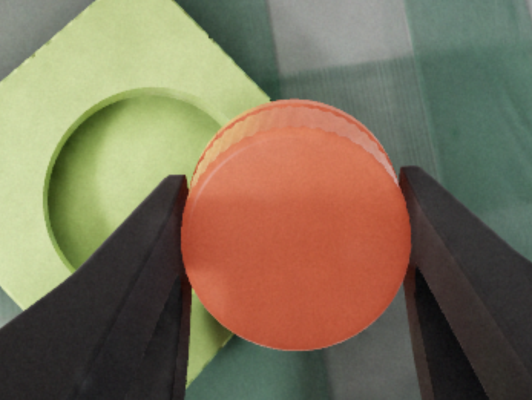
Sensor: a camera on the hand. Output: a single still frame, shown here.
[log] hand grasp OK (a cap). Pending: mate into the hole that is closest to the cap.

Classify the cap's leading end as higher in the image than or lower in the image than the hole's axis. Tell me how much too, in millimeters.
2 mm lower
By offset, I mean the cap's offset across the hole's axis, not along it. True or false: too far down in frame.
True
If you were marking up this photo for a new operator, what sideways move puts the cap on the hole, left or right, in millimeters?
Left, 22 mm
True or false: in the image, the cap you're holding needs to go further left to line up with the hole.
True
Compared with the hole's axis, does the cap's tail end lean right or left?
left
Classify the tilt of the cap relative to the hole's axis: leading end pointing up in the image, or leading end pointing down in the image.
up
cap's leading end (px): (294, 202)
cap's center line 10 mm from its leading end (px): (295, 225)
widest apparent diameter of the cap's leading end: 209 px
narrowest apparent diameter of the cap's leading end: 203 px
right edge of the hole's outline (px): (257, 192)
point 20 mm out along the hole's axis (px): (160, 188)
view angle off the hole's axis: 3°
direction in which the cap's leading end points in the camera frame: [0.01, -0.08, 1.00]
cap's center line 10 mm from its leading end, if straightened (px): (309, 201)
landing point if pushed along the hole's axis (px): (282, 202)
